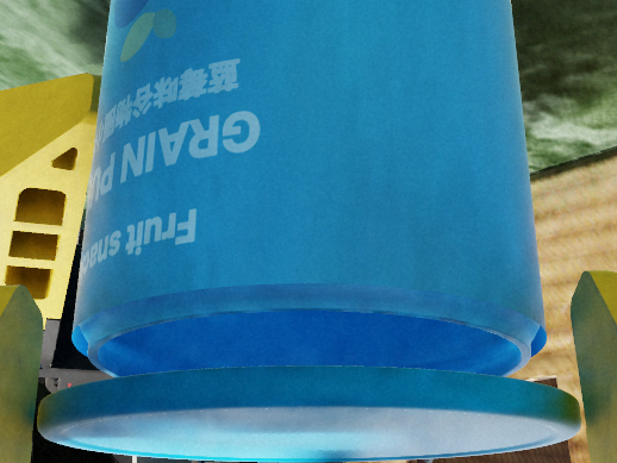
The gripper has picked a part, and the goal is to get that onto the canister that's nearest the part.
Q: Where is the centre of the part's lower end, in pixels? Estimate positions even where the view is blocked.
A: [310, 412]
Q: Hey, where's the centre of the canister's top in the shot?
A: [310, 366]
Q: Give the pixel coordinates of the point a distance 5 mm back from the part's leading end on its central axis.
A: [310, 439]
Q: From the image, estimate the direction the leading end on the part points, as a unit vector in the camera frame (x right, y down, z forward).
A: [0.00, -0.93, 0.38]
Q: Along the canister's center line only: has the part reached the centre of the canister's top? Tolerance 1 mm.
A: no
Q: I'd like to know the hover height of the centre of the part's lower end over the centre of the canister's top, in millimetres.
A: 10.5 mm
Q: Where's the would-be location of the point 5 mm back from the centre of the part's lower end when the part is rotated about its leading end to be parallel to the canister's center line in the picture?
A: [310, 439]
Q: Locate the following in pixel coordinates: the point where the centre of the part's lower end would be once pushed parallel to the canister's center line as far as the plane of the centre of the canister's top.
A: [310, 358]
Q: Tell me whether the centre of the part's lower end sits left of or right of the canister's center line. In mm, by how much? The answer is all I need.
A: right, 0.1 mm
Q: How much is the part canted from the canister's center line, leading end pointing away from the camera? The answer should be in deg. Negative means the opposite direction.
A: -1
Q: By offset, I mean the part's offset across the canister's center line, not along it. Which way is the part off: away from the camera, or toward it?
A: toward
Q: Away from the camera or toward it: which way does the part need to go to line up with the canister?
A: away
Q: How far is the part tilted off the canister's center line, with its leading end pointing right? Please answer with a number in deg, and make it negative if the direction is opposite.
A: 0
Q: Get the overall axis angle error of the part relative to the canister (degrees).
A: 1 deg
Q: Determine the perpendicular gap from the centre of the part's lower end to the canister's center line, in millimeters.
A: 7.3 mm
